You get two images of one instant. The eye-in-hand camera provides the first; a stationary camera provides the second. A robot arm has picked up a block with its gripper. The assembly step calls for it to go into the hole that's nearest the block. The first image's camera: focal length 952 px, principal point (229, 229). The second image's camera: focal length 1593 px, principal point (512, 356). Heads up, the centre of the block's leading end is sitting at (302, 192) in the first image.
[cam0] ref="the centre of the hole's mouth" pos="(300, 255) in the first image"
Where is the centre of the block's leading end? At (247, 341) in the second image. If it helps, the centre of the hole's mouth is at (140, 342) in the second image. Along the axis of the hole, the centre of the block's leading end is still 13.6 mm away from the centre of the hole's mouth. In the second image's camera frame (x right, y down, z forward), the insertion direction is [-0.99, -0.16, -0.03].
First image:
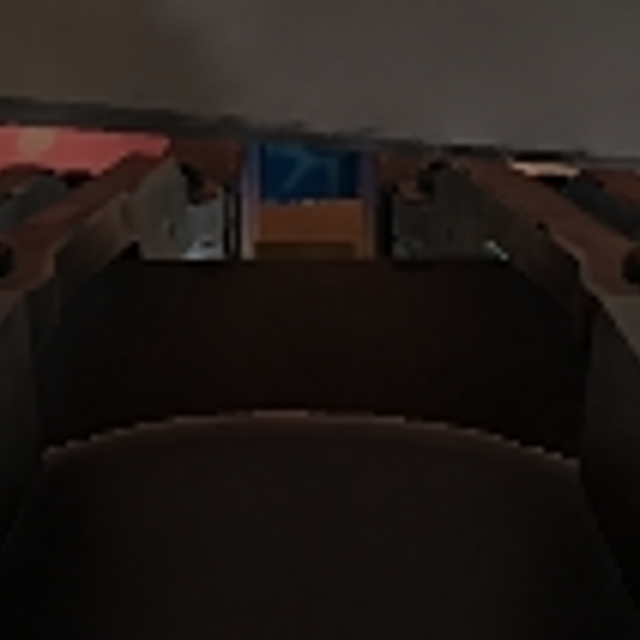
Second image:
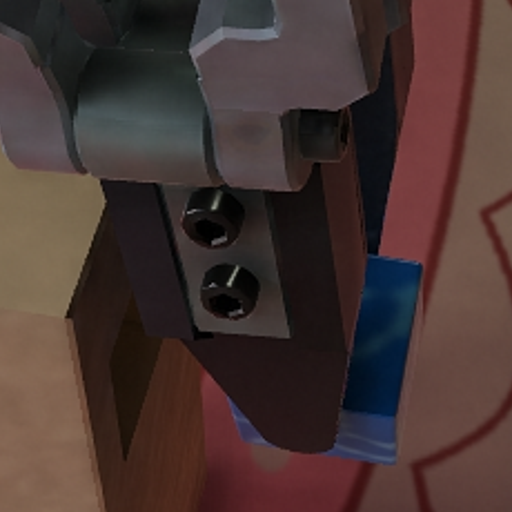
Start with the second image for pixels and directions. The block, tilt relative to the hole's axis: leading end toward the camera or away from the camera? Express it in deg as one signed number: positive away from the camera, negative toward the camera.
1

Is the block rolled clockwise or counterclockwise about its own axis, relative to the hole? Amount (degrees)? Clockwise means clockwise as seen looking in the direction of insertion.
16° counterclockwise

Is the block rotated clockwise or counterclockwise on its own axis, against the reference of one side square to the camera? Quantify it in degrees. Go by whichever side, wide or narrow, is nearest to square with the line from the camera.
20° clockwise

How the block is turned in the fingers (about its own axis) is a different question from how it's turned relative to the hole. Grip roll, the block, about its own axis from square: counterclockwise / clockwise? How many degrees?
17° counterclockwise

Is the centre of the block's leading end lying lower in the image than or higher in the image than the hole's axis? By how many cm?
0.22 cm higher

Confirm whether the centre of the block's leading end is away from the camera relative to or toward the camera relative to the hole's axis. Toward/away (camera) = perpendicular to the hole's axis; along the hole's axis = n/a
toward

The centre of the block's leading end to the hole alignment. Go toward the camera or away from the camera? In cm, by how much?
0.38 cm away
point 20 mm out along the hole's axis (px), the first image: (300, 155)
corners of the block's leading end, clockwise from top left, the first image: (240, 185), (336, 179), (370, 199), (264, 206)
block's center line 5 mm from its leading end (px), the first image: (303, 166)
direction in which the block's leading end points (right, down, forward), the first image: [0.01, 0.97, 0.24]
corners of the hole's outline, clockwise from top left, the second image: (156, 216), (167, 326), (124, 465), (108, 361)
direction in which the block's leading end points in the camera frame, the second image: [-0.99, -0.15, -0.01]
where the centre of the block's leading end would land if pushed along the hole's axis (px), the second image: (136, 324)
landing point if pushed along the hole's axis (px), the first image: (303, 261)
